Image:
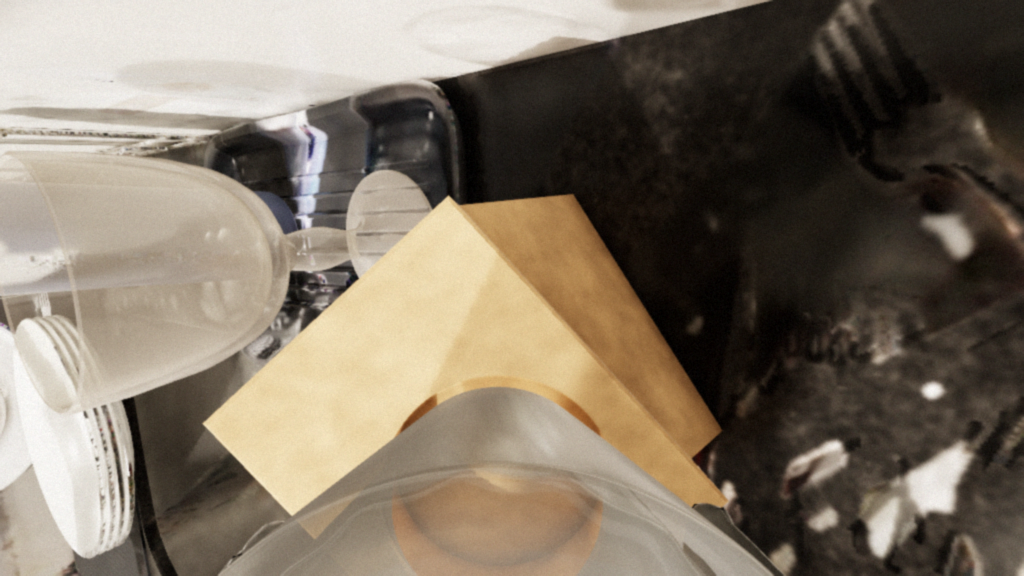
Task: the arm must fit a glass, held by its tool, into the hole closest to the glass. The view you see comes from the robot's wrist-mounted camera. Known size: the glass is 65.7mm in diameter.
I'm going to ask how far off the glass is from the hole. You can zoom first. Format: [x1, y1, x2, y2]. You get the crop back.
[290, 166, 700, 576]
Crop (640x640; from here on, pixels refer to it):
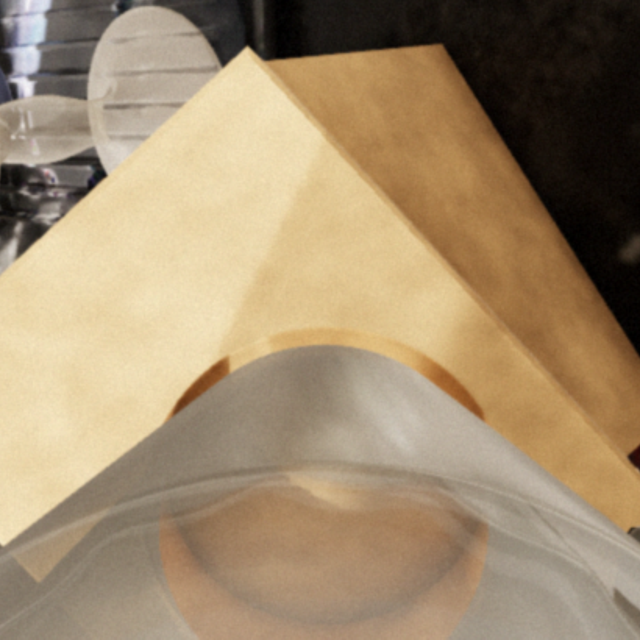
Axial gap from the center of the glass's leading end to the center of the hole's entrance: 6.1 mm
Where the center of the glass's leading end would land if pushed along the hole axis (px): [324, 509]

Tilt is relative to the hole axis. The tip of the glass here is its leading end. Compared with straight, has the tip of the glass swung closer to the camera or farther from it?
farther

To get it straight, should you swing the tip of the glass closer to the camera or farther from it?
closer
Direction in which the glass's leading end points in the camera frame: [-0.02, 0.13, 0.99]
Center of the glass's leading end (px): [324, 521]

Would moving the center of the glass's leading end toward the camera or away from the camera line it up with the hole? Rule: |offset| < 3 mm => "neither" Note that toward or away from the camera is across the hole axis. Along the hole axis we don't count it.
neither
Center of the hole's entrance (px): [326, 509]
